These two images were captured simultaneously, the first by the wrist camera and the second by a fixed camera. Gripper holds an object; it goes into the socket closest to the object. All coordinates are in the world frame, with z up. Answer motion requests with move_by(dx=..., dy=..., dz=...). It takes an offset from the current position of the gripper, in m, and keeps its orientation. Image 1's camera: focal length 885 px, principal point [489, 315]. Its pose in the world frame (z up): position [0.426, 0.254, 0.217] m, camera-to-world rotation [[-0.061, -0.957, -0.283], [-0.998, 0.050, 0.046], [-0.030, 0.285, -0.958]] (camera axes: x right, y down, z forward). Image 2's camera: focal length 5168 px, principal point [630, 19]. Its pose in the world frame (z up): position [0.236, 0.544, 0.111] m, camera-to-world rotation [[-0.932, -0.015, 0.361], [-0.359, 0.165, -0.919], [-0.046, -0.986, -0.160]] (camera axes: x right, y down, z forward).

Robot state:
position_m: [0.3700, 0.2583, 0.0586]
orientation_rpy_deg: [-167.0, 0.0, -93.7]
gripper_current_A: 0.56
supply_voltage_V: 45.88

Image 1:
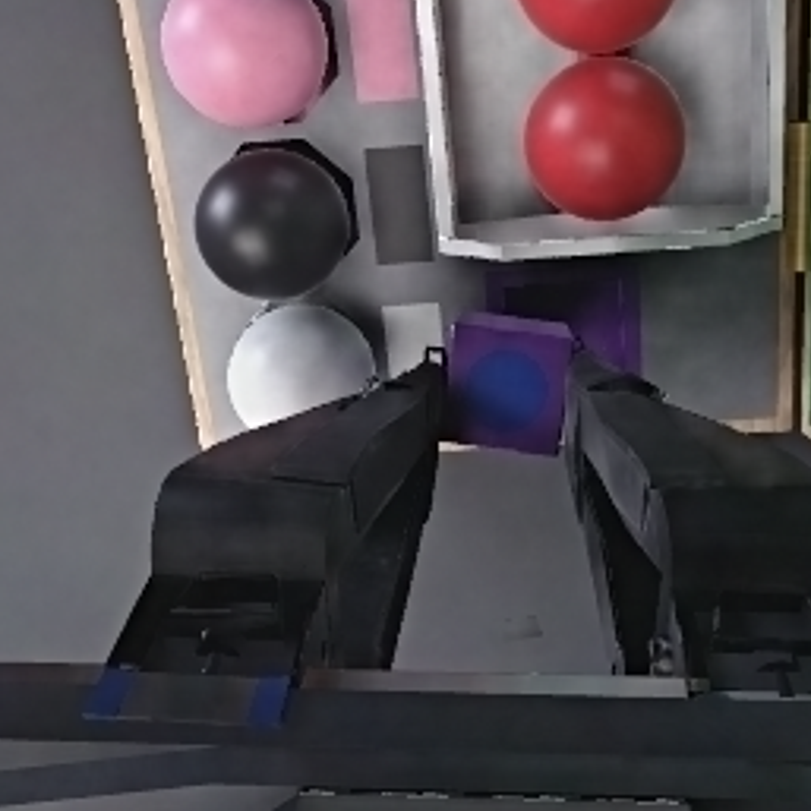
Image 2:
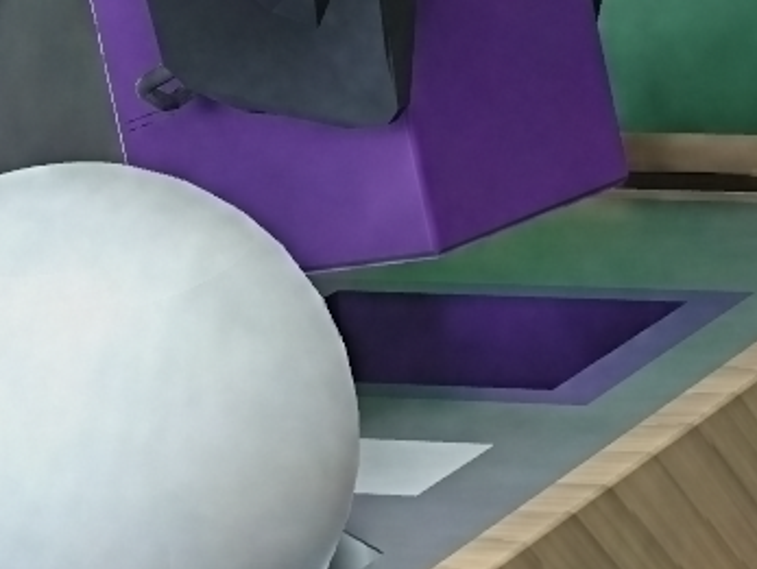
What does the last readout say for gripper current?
0.56 A

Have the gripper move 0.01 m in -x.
move_by(dx=-0.0100, dy=0.0000, dz=0.0000)

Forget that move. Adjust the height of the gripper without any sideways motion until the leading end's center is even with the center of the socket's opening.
move_by(dx=0.0000, dy=0.0000, dz=-0.0092)
